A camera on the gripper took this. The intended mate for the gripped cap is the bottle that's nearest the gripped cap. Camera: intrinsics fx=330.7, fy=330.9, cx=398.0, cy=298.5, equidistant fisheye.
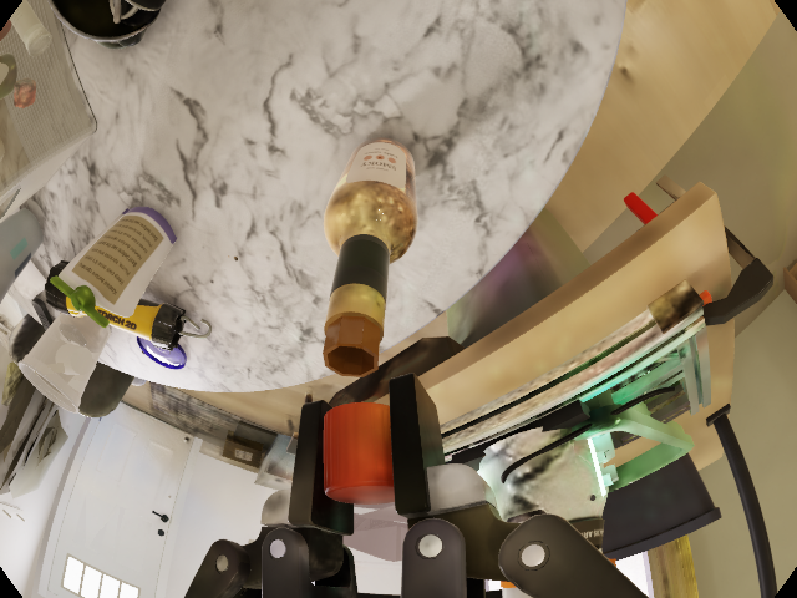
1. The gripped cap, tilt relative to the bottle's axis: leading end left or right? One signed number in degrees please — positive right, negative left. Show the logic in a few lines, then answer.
Leading end at (366, 421)
20 mm back along its center line: (366, 490)
If it were straight, that would be at (361, 490)
The difference has a component of 4.5 px right
At about 4.04 px/mm, that's 4.5 / 4.04 = 1.1 mm
Its rear end leans asin(1.1 / 20) = 3° that way, so its leading end points left
=> -3
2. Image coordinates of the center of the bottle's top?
(351, 361)
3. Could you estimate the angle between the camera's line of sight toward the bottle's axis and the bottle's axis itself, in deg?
54°
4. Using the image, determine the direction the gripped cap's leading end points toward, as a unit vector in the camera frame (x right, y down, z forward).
[-0.05, -0.67, 0.74]
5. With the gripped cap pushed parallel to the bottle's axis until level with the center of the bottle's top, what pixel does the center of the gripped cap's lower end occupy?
(370, 360)
